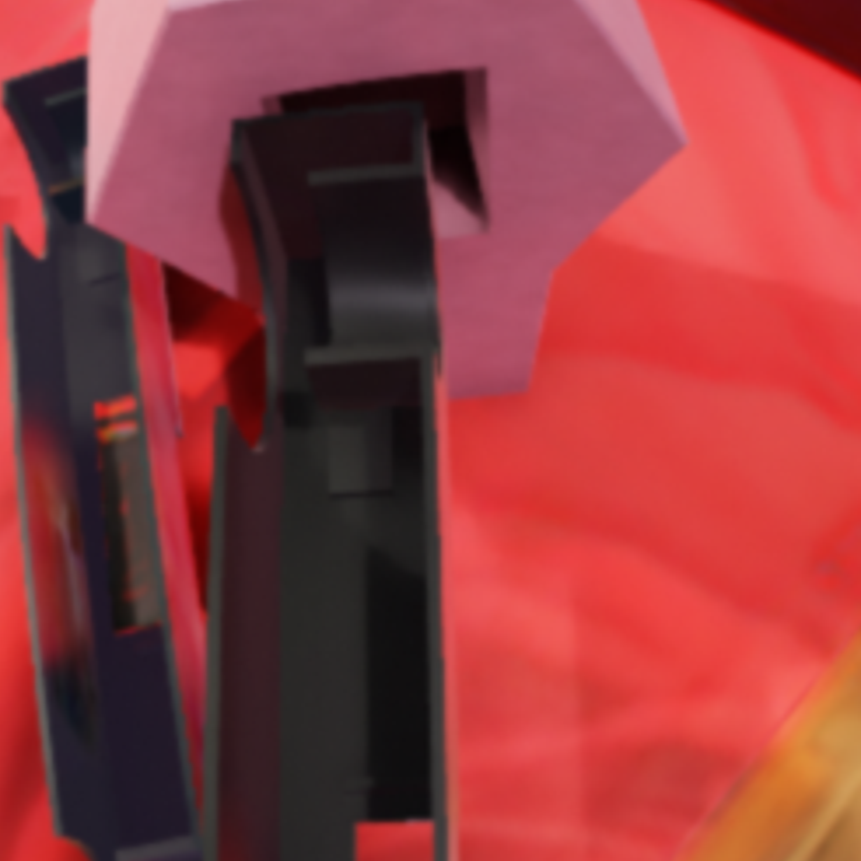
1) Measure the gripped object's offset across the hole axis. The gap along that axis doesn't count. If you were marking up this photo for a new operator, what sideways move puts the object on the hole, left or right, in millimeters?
Right, 5.4 mm
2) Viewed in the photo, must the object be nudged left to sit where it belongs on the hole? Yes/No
No
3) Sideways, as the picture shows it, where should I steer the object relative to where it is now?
Further right
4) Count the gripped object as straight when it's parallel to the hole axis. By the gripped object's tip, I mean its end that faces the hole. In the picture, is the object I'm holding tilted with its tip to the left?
No
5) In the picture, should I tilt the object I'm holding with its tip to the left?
Yes
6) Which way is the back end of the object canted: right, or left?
It's canted left.
